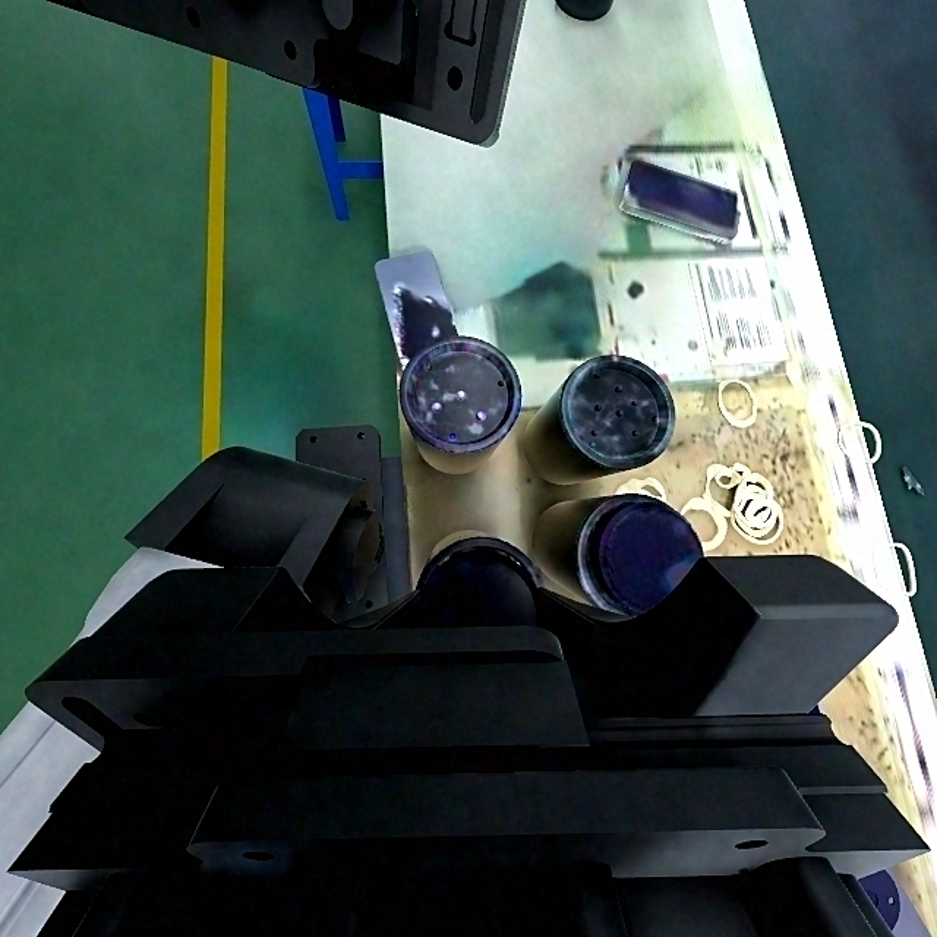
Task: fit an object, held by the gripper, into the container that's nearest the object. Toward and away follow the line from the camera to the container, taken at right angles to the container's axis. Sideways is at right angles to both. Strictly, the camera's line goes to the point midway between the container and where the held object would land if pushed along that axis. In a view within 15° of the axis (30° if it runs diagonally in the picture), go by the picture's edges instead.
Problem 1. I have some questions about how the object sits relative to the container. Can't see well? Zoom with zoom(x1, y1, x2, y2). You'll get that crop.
zoom(360, 510, 600, 750)
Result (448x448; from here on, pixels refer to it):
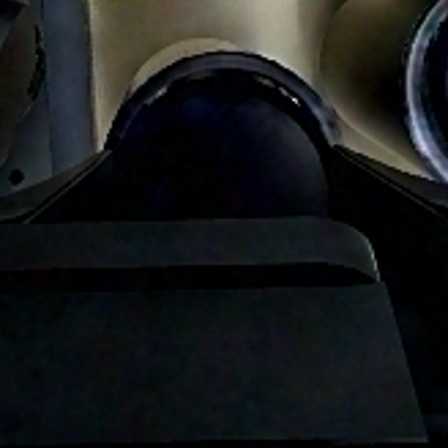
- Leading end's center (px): (222, 177)
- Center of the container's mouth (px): (226, 181)
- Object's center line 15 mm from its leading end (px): (224, 195)
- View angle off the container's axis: 16.2 deg
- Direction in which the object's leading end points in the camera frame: [0.00, 0.12, 0.99]
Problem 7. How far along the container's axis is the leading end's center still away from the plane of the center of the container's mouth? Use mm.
Hard to tell from this far: about 0 to 9 mm. A closer look would settle it.
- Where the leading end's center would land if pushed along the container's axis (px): (220, 172)
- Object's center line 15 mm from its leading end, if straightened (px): (228, 193)
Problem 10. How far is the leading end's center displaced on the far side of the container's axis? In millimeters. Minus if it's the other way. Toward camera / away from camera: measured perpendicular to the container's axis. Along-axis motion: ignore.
-2.8
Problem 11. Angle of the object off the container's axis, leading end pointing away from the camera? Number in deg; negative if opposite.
-0.3
